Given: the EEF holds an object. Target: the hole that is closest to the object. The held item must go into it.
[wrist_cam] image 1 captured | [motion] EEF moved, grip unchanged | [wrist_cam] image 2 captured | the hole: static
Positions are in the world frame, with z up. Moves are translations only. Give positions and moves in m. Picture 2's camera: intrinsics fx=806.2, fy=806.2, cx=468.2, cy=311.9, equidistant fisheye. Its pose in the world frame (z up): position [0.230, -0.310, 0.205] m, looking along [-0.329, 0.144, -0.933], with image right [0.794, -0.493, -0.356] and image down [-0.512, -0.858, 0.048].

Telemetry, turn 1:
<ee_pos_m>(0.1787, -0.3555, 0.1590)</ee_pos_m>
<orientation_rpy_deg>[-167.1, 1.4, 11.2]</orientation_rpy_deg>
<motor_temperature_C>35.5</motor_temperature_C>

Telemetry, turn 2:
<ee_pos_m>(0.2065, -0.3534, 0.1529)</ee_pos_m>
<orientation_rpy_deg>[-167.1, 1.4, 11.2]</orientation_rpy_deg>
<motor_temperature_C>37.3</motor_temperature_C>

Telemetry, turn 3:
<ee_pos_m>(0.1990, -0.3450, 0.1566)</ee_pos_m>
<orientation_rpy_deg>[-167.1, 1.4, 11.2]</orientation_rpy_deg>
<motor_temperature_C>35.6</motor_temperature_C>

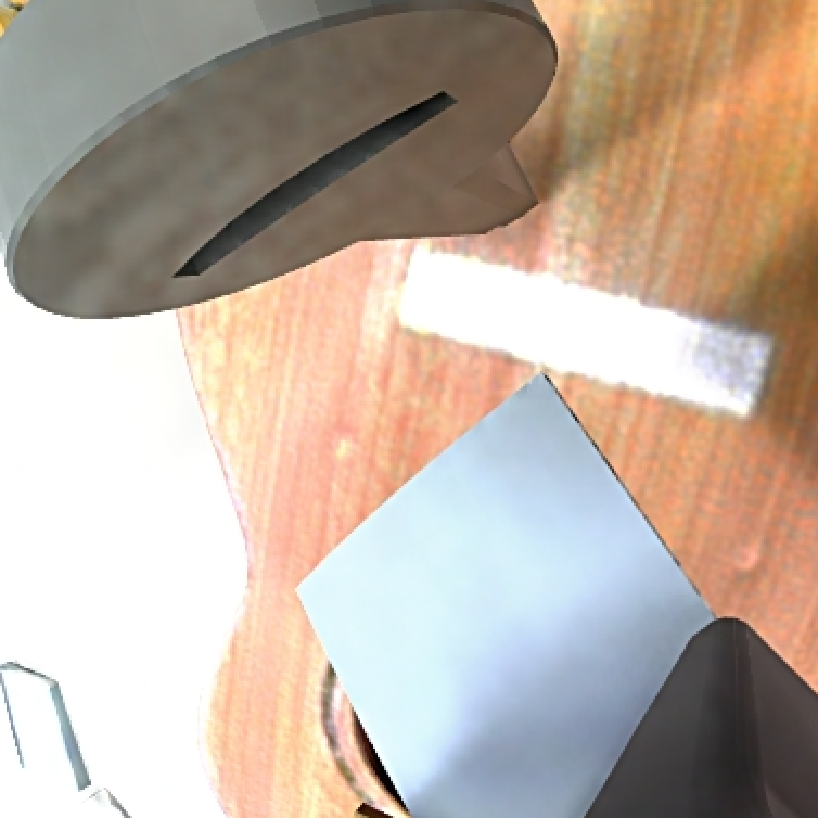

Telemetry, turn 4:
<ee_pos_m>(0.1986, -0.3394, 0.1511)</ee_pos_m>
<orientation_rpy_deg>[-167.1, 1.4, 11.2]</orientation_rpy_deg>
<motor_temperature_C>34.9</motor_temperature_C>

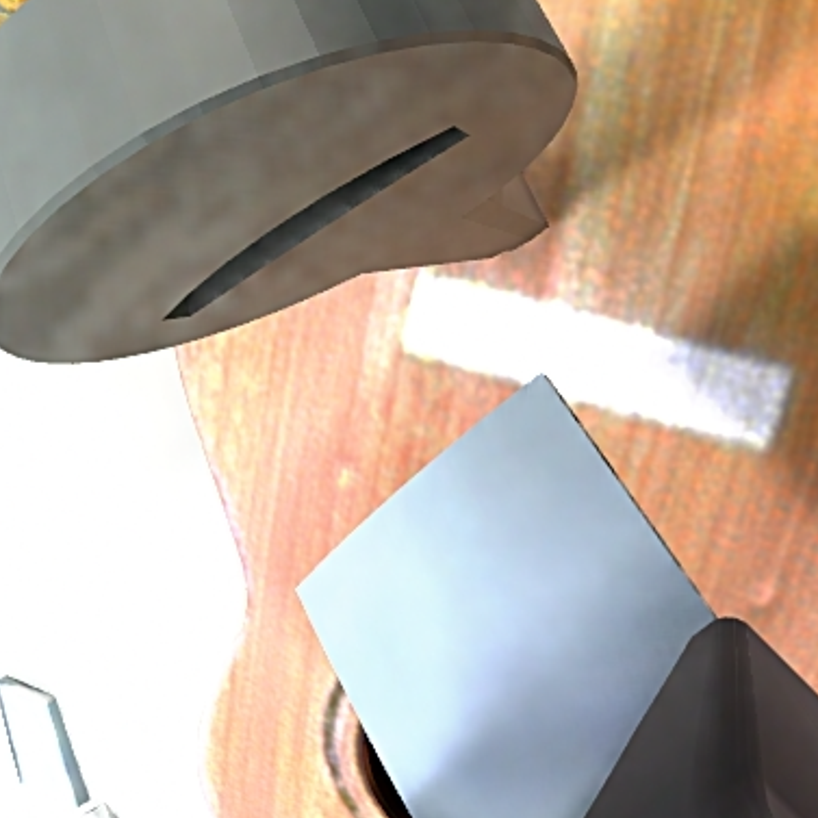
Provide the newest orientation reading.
[-167.1, 1.4, 11.2]
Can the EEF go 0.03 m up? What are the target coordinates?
(0.1986, -0.3394, 0.1811)
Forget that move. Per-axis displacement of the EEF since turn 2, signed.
(-0.0079, 0.0140, -0.0018)
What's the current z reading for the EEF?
0.1511
